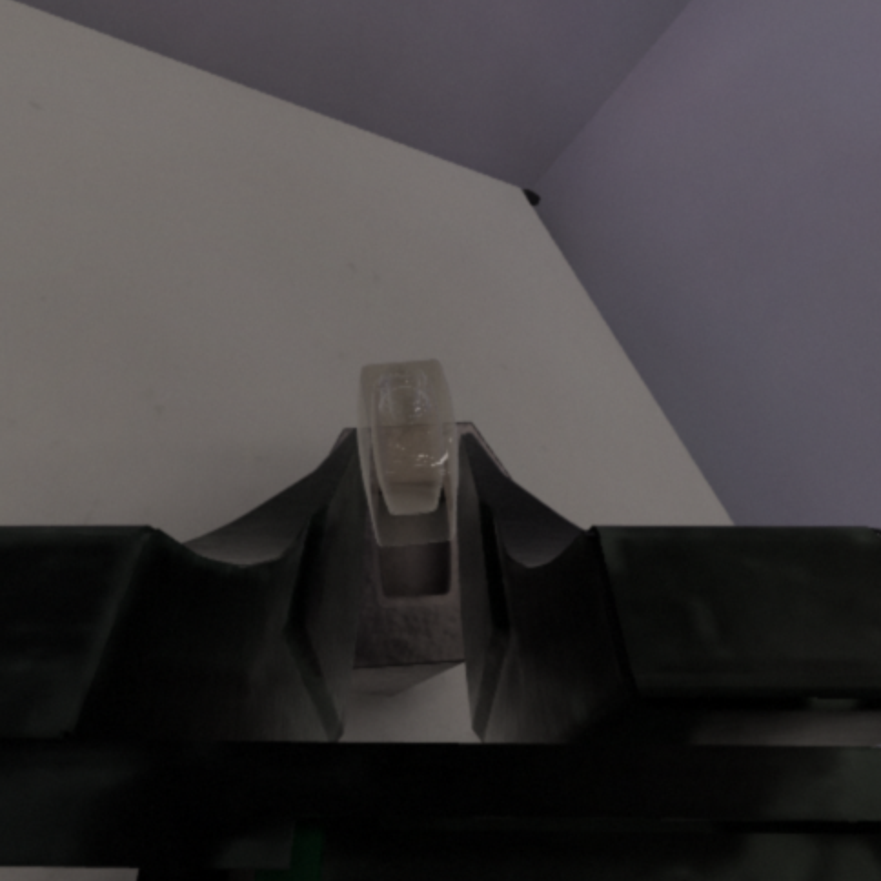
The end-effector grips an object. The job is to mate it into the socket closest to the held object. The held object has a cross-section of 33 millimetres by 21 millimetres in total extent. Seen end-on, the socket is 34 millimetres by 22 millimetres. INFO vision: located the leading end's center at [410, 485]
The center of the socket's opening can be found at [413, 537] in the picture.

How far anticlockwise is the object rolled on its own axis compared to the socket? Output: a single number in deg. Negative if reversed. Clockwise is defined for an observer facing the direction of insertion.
2
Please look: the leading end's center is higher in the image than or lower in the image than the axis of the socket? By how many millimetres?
10.5 mm higher
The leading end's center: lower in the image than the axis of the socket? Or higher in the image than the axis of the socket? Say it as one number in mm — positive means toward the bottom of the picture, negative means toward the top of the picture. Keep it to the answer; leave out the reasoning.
-10.5
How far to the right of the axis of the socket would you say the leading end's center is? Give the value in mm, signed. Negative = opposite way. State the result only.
-0.8
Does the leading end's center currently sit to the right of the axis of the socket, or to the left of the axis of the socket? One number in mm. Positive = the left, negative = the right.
0.8
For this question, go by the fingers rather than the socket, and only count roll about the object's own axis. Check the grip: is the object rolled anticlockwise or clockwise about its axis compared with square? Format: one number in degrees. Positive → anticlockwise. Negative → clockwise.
6
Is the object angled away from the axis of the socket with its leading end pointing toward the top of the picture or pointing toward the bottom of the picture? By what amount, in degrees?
15 degrees down
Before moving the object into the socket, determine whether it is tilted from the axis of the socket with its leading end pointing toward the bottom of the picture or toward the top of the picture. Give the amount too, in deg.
15 degrees down
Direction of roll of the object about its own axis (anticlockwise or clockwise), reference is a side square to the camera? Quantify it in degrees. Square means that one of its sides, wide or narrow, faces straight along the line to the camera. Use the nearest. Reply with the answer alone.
1 degree anticlockwise
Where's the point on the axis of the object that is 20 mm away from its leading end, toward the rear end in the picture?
[407, 447]
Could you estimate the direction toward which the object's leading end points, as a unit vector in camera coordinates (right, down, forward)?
[0.02, 0.54, 0.84]
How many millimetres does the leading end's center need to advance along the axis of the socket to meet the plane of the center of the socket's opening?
Unclear from nearly end-on: roughly 22 to 41 mm. A look from the side would settle it.
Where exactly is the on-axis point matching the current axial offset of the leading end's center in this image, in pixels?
[413, 526]
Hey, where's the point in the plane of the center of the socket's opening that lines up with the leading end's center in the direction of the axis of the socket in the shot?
[411, 502]
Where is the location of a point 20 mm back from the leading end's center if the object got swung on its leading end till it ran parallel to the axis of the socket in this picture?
[410, 469]
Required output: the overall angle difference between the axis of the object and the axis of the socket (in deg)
15
